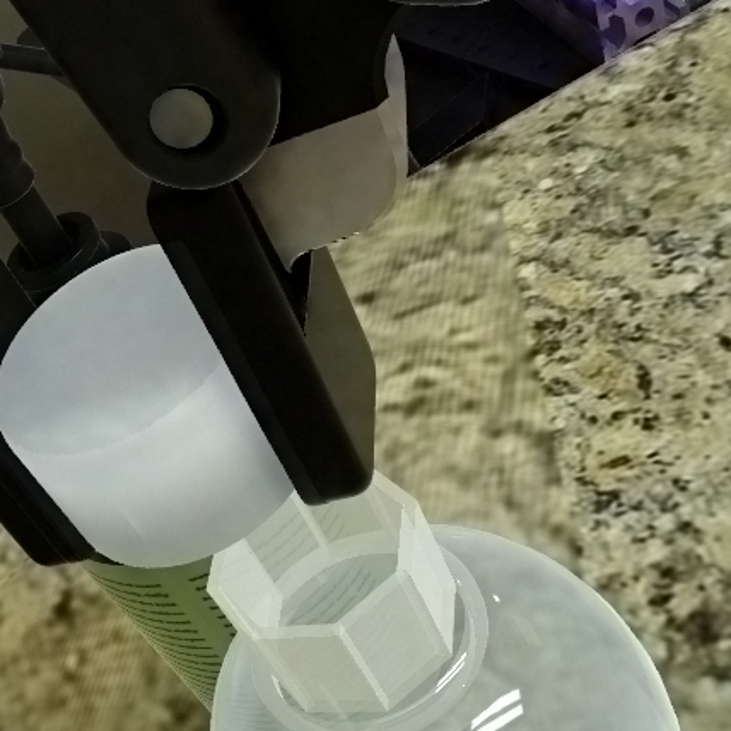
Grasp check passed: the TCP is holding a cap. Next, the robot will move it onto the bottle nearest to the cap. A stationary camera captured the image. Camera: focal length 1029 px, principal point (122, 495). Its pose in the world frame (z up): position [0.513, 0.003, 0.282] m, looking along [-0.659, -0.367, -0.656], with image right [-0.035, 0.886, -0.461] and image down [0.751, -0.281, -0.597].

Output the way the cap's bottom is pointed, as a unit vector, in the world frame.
[-0.01, 0.01, -1.00]

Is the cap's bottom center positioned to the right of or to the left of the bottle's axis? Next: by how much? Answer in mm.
Left, 5 mm

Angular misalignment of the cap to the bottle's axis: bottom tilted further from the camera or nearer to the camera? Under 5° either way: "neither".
neither

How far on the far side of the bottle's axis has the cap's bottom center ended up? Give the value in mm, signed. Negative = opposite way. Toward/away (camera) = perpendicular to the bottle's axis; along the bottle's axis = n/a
12

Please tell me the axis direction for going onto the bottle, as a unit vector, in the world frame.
[0.00, 0.00, -1.00]

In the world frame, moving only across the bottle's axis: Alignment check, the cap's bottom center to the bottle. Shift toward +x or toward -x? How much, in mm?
+x, 9 mm

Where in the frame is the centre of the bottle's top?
(309, 546)

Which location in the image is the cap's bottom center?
(191, 457)

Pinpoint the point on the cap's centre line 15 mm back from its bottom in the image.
(127, 364)

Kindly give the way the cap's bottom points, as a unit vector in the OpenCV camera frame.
[0.47, 0.59, 0.66]

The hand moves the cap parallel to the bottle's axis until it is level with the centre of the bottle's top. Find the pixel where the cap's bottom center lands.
(222, 503)
